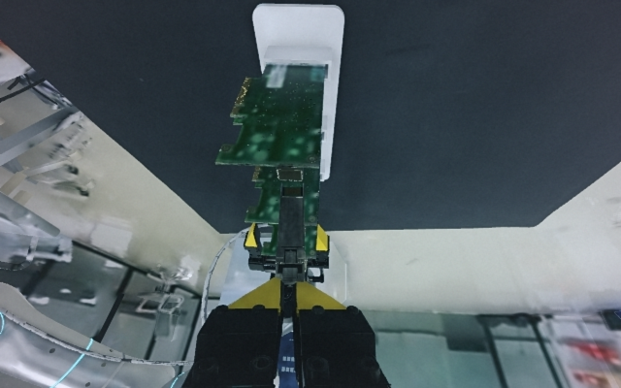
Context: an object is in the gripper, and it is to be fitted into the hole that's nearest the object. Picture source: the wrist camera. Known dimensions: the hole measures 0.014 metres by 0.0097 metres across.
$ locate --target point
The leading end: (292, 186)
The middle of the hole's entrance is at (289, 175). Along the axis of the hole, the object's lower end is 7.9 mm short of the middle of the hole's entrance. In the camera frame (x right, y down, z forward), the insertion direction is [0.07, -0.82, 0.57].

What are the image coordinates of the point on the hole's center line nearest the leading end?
(288, 185)
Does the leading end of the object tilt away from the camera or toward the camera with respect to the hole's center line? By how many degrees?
0°
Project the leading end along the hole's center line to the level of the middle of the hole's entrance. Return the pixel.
(294, 175)
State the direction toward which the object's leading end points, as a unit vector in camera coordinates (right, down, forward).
[-0.02, -0.83, 0.56]
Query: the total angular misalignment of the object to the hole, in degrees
5
